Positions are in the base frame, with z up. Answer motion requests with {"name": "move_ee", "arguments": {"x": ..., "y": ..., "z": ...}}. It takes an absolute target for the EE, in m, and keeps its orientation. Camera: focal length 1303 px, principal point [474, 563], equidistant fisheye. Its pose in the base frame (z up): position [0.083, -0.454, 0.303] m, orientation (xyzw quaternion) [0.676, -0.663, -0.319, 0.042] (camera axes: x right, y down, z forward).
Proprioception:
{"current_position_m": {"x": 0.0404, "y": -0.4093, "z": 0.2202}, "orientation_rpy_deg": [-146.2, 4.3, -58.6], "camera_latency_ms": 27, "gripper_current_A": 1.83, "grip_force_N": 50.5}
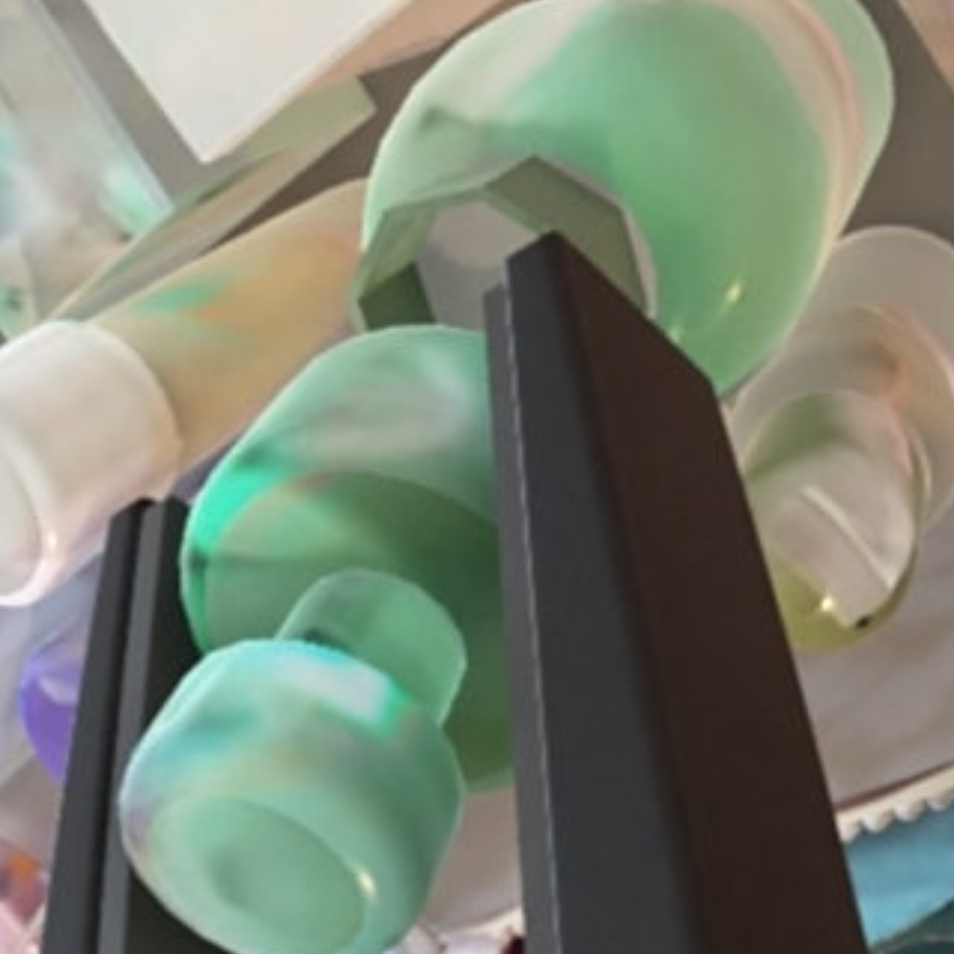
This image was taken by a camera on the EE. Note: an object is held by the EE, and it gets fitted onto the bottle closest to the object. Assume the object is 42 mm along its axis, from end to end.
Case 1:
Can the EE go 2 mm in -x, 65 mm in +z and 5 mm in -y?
{"name": "move_ee", "arguments": {"x": 0.0384, "y": -0.4143, "z": 0.2852}}

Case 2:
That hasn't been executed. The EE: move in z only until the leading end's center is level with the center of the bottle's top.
{"name": "move_ee", "arguments": {"x": 0.0404, "y": -0.4093, "z": 0.1952}}
